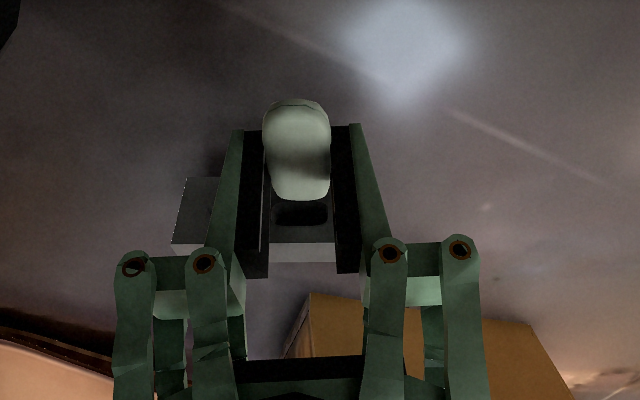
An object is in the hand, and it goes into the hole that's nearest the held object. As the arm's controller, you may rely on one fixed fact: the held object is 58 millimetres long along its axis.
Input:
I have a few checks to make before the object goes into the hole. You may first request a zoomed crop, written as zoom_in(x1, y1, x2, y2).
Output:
zoom_in(190, 50, 390, 250)
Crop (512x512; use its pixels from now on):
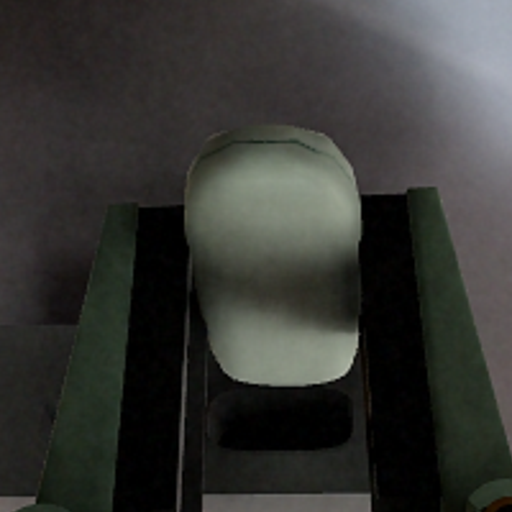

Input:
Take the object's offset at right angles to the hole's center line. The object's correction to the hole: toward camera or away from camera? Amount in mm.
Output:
Toward camera, 4.2 mm.

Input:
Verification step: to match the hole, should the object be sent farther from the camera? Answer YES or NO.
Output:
NO

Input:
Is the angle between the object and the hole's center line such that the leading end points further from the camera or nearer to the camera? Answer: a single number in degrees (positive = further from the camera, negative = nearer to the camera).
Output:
4

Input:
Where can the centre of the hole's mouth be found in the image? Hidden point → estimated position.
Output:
(280, 418)

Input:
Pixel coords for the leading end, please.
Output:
(288, 376)

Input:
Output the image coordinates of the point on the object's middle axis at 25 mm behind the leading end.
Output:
(280, 293)

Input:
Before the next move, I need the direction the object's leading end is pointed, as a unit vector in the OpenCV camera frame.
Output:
[0.01, 0.51, 0.86]

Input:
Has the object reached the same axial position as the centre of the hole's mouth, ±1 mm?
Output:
No

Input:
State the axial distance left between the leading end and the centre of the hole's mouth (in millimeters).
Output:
6.6

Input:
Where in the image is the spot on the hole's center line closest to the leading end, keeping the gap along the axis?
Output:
(277, 397)

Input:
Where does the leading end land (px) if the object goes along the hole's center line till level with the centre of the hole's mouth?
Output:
(291, 397)
